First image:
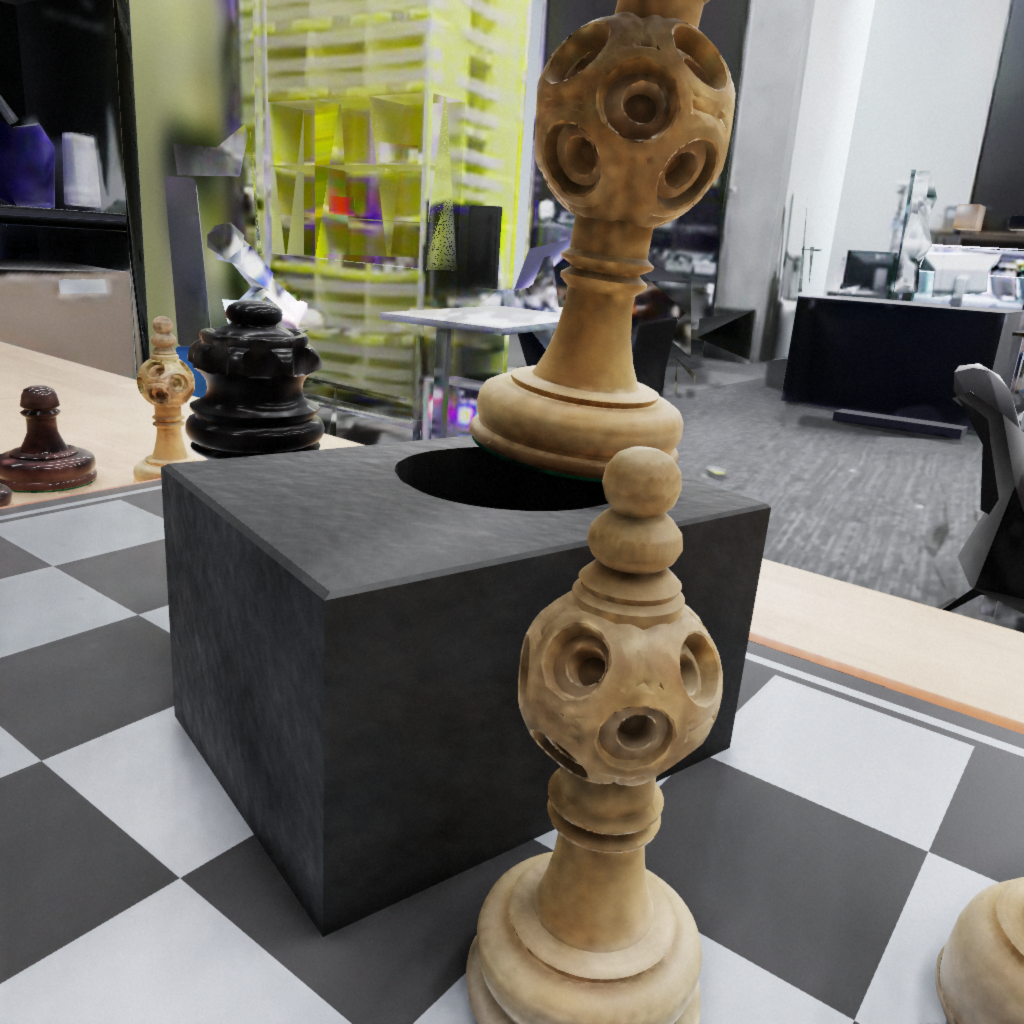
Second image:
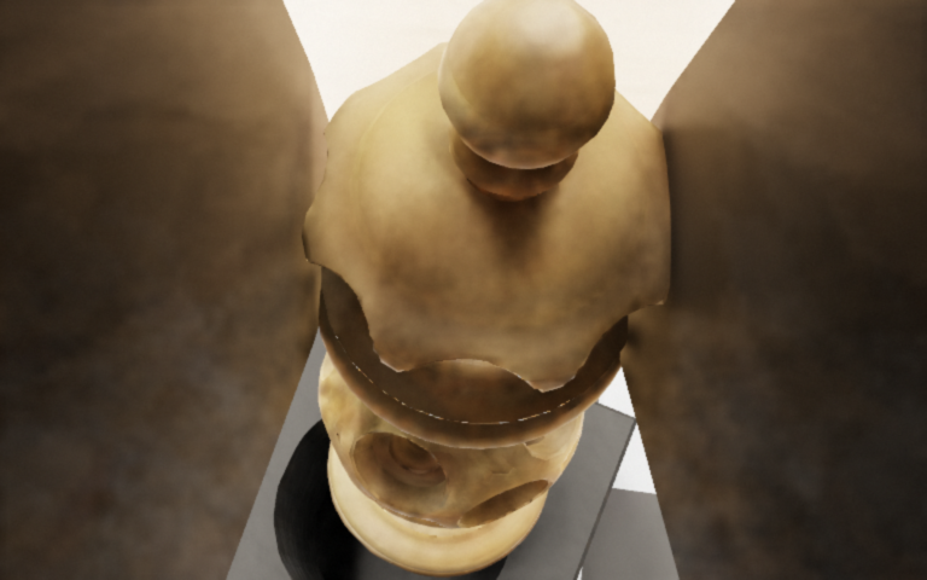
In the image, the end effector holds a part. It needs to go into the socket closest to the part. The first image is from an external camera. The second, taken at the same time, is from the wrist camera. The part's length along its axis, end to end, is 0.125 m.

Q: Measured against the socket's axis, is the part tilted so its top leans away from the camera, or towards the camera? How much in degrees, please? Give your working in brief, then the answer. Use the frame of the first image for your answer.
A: If it were straight, the part would be seen about 77° from end-on
It's seen about 76° from end-on
Its top leans 77 - 76 = 1° towards the camera, so its bottom points away from the camera
Answer: Towards, 1°

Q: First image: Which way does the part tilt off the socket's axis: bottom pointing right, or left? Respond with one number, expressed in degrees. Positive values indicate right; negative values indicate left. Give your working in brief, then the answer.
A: Bottom at (572, 450)
50 mm back along its center line: (627, 144)
If it were straight, that would be at (601, 142)
The difference has a component of 25.1 px right
At about 6.39 px/mm, that's 25.1 / 6.39 = 3.9 mm
Its top leans asin(3.9 / 50) = 4° that way, so its bottom points left
Answer: -4

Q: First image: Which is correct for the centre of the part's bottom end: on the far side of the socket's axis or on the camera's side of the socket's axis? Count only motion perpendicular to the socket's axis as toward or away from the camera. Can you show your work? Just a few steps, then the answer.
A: Bottom at (572, 450), socket at (512, 474)
Gap along the axis ≈ 4.5 mm
Pushed straight in, it lands at (569, 475)
Its miss has a component of 3.9 px away from the camera
Scale that way ≈ 1.47 px/mm
Offset = 3.9 / 1.47 = 2.7 mm
Answer: Far side
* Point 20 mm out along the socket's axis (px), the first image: (521, 359)
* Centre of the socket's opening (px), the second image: (394, 507)
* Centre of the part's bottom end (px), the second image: (439, 462)
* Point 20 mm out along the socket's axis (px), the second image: (380, 491)
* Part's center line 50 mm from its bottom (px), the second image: (447, 390)
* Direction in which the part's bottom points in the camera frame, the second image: [-0.04, 0.33, 0.94]
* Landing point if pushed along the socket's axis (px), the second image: (441, 466)

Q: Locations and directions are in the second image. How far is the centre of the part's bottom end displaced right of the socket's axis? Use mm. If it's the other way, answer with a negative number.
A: 7.8

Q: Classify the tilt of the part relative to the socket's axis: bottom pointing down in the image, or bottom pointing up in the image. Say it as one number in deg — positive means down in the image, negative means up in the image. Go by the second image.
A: 1
